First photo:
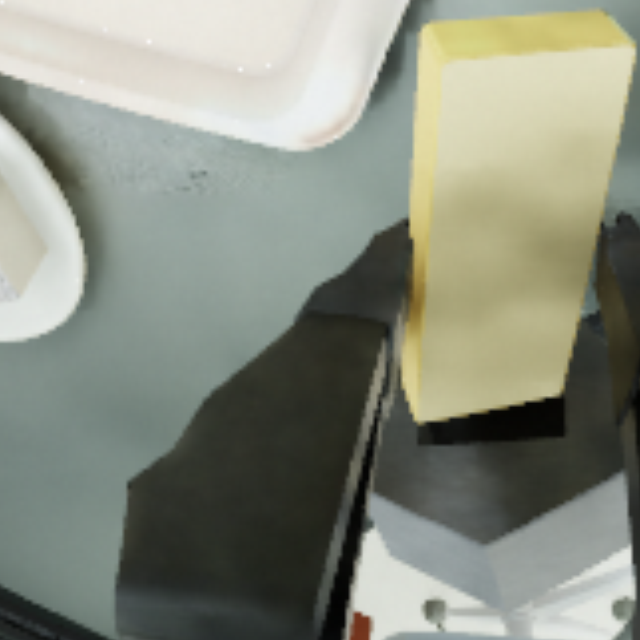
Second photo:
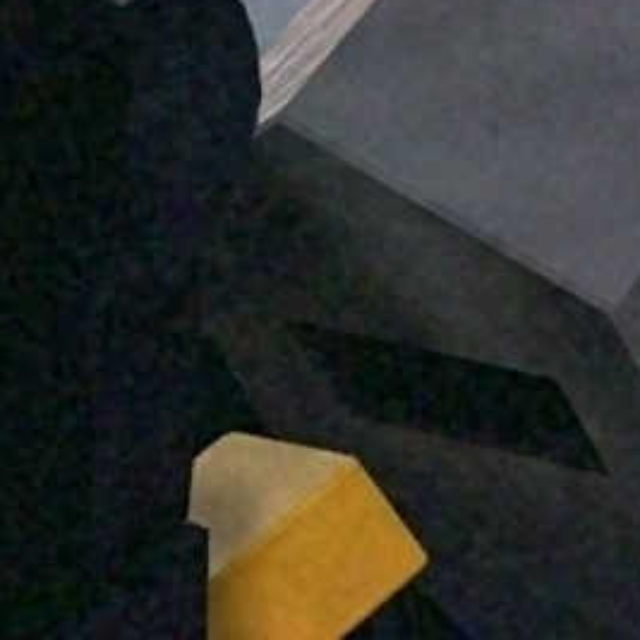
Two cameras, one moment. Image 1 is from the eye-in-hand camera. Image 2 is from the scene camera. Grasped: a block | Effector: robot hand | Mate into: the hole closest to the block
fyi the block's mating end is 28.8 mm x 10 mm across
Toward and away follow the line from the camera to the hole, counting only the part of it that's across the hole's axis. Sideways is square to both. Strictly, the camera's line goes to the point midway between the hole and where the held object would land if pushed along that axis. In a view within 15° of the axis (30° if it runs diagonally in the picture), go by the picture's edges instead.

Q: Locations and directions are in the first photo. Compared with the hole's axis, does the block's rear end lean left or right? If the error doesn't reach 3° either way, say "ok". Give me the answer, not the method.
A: right
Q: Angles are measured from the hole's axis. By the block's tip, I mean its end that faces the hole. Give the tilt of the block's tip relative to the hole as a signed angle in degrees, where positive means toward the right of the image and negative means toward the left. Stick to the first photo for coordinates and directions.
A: -14°
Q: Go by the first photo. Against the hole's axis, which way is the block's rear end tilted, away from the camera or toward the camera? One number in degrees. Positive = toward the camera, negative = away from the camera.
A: +5
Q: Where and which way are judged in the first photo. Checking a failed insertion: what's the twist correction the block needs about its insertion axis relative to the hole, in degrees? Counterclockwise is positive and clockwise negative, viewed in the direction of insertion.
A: -20°
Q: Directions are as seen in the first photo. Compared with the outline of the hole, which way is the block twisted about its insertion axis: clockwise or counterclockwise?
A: It's twisted counterclockwise.
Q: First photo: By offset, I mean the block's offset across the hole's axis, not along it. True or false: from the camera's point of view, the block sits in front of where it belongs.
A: True
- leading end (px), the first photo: x=481, y=390
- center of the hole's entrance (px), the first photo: x=491, y=421
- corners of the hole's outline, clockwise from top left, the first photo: x=421, y=405, x=565, y=395, x=566, y=436, x=416, y=446
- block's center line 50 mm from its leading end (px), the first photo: x=510, y=187
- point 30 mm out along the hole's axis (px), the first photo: x=465, y=319
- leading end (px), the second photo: x=330, y=492
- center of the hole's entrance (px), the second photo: x=445, y=396
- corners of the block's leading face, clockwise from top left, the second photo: x=229, y=428, x=359, y=455, x=436, y=560, x=302, y=527
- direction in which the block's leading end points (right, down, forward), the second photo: [0.73, -0.61, 0.31]
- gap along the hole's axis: 12.9 mm
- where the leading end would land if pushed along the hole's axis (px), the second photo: x=428, y=372
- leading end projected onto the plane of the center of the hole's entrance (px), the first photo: x=492, y=431
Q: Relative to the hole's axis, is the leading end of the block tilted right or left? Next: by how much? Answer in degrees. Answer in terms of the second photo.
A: right, 10°
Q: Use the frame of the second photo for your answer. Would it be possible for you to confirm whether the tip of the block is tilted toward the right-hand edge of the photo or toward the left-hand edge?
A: It is tilted toward the right-hand edge.
